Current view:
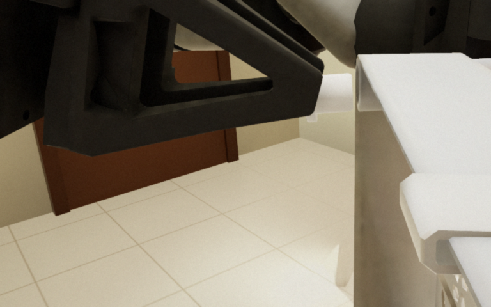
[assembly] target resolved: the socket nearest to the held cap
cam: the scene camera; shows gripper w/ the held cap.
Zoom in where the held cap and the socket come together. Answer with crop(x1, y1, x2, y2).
crop(270, 60, 380, 170)
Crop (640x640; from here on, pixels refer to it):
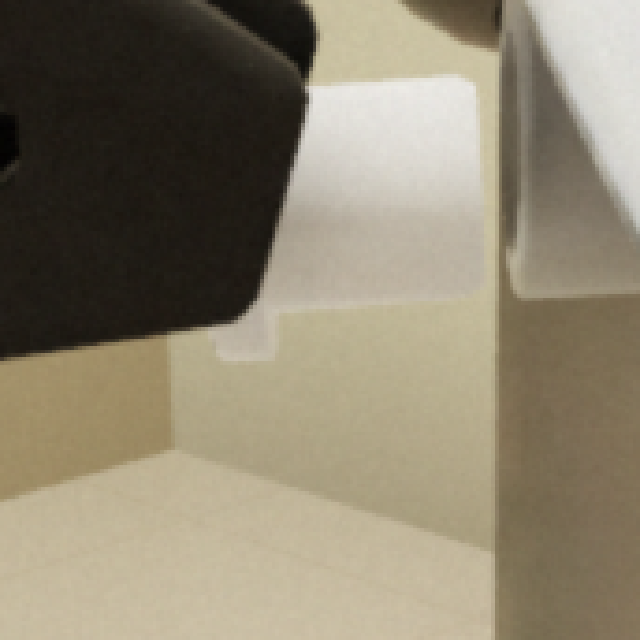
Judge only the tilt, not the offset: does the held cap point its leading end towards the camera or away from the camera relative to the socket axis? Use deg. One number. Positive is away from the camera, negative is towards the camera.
-3
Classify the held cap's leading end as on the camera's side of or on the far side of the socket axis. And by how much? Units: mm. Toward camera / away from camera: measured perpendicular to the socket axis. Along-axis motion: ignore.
Unclear from this view: probably between 12 mm to the camera's side and 1 mm to the far side. A closer look or another angle would help.
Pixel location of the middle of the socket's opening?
(512, 143)
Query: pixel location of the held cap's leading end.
(480, 186)
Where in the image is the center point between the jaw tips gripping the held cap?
(293, 162)
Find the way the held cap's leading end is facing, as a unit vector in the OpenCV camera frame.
[0.98, -0.05, -0.21]
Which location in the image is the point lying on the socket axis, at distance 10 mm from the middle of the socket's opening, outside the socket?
(343, 152)
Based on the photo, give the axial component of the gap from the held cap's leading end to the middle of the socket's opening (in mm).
2 mm
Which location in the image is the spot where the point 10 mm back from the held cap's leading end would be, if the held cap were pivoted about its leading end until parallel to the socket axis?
(308, 194)
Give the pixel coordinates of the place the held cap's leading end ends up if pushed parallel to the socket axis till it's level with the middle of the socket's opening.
(519, 184)
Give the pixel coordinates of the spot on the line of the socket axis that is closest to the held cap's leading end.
(474, 145)
